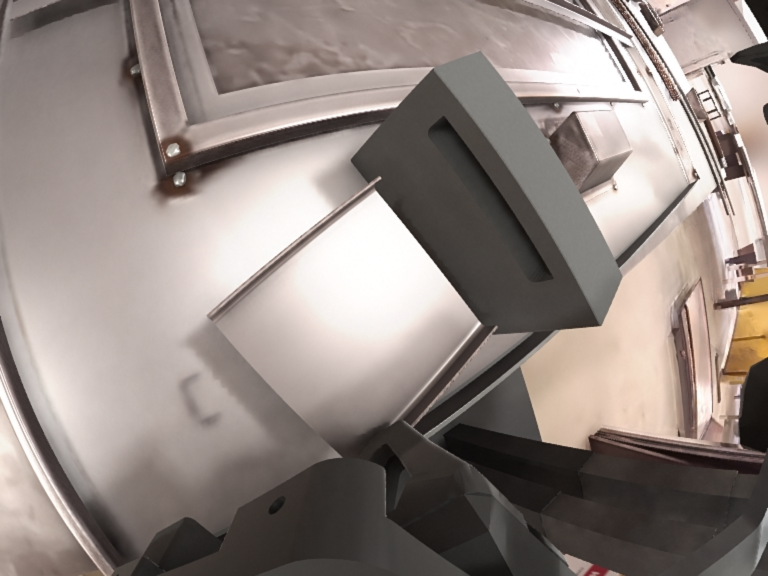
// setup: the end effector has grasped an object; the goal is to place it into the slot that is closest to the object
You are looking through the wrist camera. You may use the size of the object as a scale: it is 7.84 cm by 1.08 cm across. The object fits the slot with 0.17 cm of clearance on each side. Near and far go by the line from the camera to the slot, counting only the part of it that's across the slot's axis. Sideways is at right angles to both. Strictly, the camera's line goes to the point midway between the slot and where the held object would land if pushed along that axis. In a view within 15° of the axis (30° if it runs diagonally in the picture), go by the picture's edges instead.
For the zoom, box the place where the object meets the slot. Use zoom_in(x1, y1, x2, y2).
zoom_in(230, 20, 650, 440)
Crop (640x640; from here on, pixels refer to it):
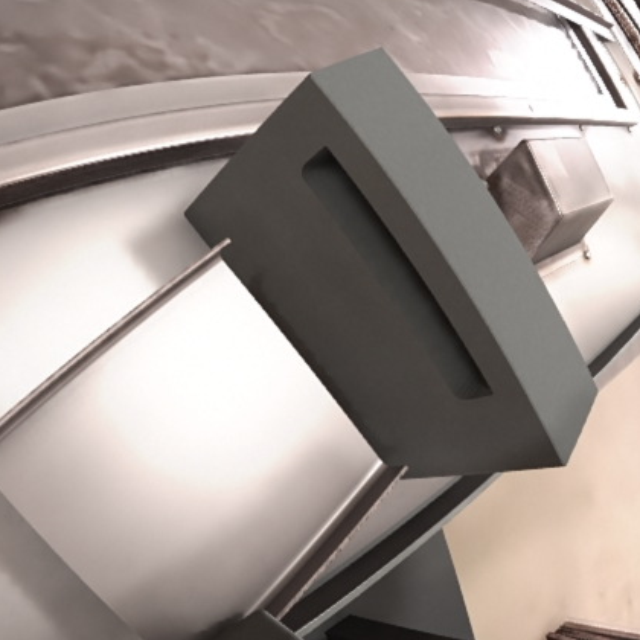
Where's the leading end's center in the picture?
(314, 361)
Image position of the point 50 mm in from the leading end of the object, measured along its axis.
(179, 491)
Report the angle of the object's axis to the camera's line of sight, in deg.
59.6°
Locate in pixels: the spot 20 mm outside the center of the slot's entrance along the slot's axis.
(361, 319)
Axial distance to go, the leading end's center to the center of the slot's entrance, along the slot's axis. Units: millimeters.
28.4 mm
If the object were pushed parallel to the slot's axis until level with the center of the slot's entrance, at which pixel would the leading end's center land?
(370, 306)
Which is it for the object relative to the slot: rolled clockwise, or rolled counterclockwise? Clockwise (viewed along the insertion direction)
counterclockwise
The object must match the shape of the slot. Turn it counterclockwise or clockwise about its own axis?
clockwise
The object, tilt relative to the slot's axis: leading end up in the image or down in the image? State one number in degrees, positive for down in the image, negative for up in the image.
0.0
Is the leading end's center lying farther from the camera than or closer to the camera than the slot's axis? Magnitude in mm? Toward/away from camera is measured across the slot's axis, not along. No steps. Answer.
farther, 16.0 mm
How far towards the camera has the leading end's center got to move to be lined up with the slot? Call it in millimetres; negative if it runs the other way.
16.0
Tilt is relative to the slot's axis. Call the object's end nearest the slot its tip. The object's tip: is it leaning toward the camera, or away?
toward
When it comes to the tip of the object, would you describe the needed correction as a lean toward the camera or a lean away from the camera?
Away
